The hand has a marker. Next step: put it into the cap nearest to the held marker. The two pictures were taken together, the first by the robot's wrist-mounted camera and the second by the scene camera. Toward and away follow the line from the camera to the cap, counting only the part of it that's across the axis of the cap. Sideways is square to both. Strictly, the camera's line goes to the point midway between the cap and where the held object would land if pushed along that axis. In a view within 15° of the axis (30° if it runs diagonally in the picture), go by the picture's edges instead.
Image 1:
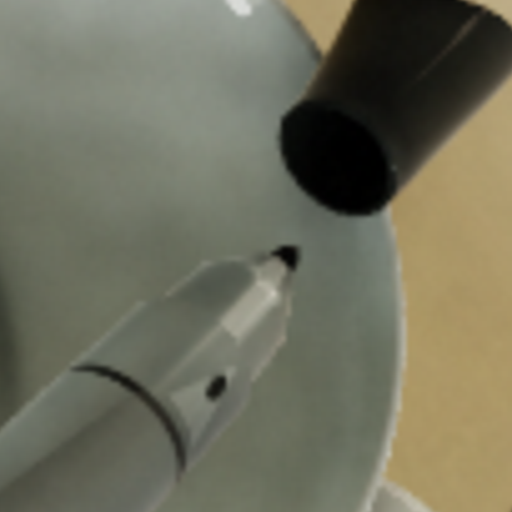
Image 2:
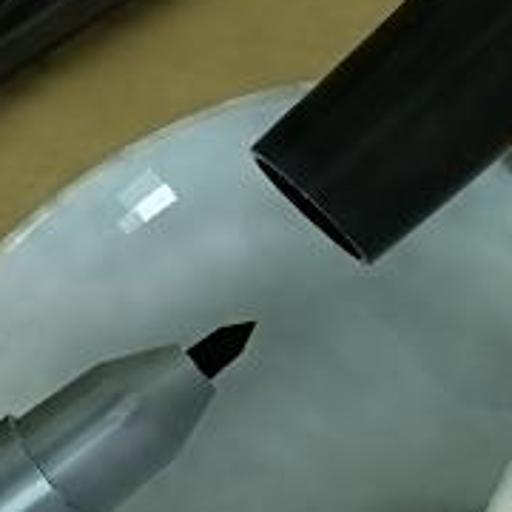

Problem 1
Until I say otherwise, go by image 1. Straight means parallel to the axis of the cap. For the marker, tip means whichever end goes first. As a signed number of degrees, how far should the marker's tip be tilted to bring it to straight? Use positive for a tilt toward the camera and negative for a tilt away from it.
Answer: +6°
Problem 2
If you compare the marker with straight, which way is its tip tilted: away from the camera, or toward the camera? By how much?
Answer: Away from the camera, 6 degrees
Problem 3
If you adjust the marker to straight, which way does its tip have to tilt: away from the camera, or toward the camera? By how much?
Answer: Toward the camera, 6 degrees
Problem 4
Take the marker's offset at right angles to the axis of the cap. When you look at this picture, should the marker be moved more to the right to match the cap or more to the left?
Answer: left
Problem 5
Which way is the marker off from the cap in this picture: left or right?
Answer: right
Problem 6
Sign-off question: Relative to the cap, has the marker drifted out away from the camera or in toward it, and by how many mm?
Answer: Out away from the camera, 3.4 mm
